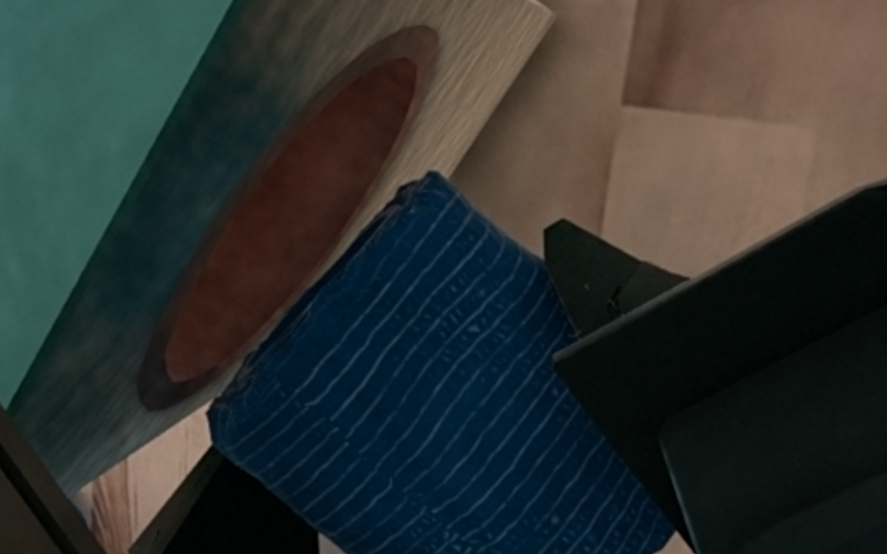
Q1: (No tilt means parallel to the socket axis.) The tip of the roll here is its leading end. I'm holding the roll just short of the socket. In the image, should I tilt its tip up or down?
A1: Down
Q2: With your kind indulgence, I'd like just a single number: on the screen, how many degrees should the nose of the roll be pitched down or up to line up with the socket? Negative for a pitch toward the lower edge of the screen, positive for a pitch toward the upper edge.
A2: -6°
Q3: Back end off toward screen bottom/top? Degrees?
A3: Toward screen bottom, 6°
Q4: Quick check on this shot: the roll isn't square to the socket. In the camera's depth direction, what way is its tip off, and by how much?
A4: Toward the camera, 13°
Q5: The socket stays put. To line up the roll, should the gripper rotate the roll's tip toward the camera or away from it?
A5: Rotate the tip 13° away from the camera.
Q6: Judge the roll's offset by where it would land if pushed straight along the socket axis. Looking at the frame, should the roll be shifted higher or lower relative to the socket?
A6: Higher
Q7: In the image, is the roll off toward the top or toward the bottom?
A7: Bottom
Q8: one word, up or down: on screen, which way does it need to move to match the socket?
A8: up
